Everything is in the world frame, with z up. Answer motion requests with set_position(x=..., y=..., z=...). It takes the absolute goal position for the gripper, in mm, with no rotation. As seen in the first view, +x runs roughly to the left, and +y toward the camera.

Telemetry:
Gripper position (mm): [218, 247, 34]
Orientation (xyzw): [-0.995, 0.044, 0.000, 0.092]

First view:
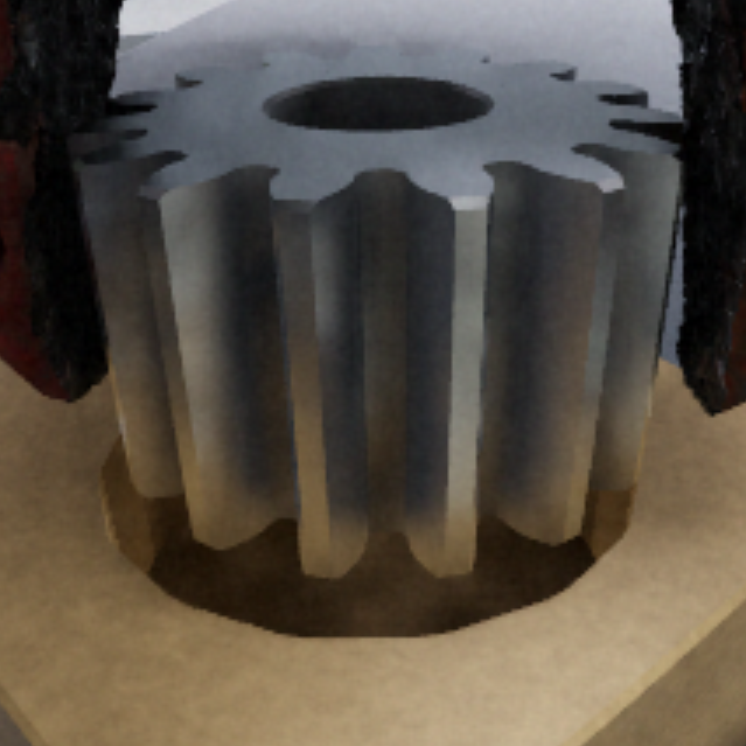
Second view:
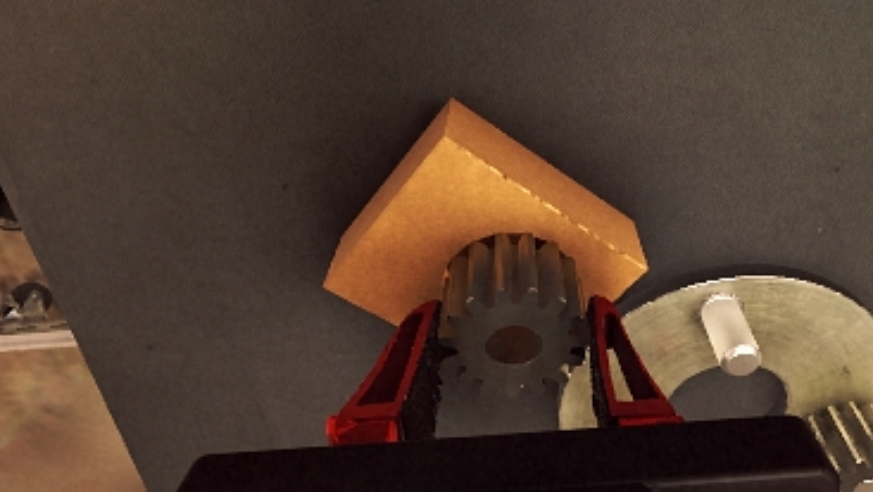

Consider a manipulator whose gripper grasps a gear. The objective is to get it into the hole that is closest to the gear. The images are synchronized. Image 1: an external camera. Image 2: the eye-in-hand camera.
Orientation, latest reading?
[-0.995, 0.044, 0.000, 0.092]

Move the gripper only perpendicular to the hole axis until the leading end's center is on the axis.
set_position(x=219, y=250, z=34)
